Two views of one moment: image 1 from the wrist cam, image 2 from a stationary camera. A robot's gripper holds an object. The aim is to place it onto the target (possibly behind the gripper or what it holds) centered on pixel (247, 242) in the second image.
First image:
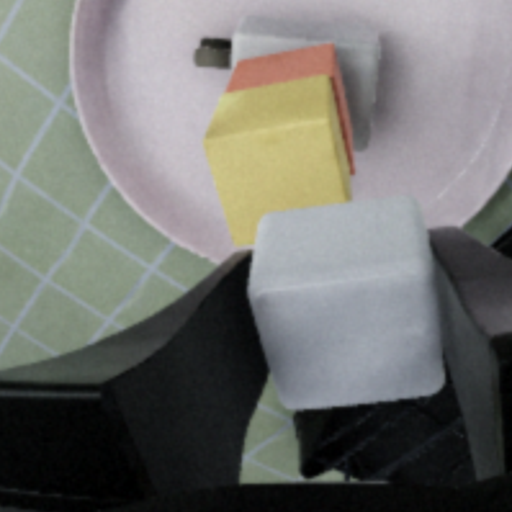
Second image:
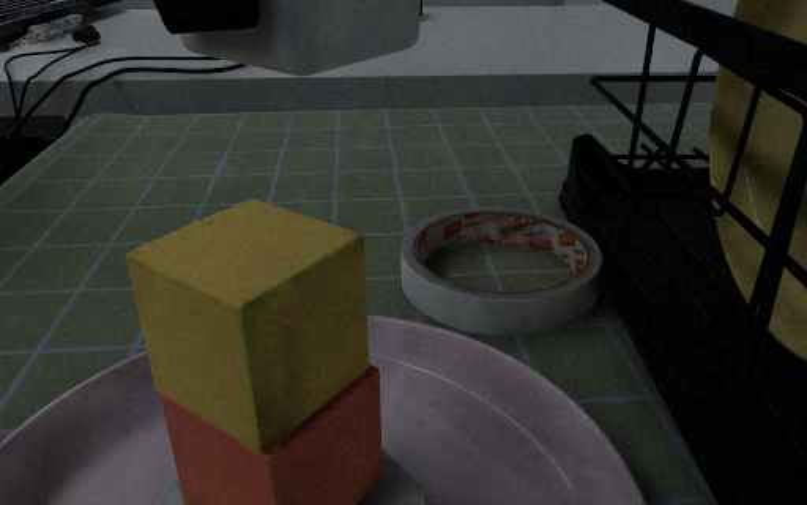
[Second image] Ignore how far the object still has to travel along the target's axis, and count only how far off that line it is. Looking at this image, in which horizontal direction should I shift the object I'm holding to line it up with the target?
To the left.
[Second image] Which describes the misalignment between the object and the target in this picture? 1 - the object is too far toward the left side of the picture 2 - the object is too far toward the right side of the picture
2
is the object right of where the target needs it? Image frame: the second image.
yes
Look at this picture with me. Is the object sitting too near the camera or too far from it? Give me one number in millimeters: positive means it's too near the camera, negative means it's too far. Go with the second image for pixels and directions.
-9 mm
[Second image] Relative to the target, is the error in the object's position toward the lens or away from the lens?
Away from the lens
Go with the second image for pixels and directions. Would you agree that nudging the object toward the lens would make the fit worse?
No
